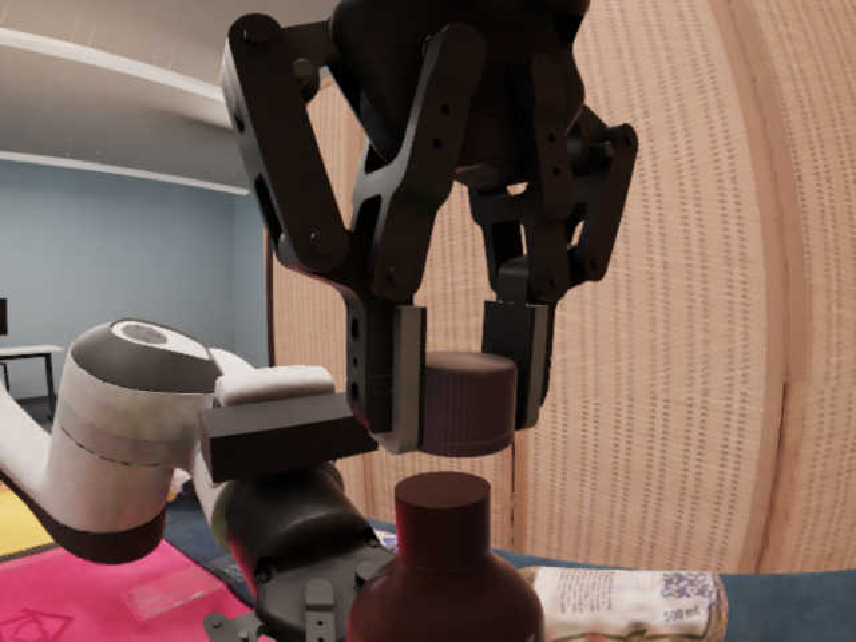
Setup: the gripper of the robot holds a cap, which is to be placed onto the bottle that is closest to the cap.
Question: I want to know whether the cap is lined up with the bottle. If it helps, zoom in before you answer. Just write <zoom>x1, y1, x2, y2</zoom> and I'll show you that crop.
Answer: <zoom>340, 290, 570, 520</zoom>
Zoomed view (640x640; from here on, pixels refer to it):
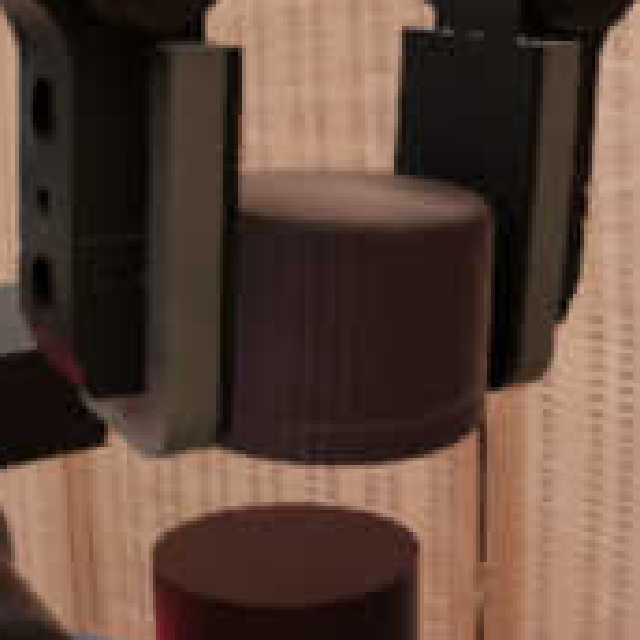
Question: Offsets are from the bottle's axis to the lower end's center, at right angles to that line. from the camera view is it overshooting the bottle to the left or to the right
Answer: to the right
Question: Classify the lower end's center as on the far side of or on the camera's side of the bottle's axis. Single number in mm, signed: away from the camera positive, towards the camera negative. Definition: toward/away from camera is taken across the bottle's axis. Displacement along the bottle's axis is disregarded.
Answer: 3.0
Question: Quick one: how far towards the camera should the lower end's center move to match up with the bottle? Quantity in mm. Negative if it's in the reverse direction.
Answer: 3.0
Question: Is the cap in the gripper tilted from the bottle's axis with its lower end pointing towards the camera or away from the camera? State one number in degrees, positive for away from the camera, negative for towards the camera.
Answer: 4
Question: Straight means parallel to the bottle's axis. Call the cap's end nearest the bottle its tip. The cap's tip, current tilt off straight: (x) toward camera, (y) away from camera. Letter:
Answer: y
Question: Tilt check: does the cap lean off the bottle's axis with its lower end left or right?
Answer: left
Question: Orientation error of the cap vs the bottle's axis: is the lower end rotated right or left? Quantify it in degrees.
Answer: 3° left
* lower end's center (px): (323, 410)
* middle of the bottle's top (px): (285, 548)
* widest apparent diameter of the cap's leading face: 321 px
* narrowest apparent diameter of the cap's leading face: 112 px
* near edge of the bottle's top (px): (284, 606)
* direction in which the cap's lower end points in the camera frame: [-0.02, 0.99, 0.10]
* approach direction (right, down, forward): [0.03, 1.00, 0.03]
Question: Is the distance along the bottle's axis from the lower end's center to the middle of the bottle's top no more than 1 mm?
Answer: no
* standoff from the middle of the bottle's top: 14.2 mm
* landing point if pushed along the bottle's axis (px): (325, 536)
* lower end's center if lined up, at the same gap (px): (282, 419)
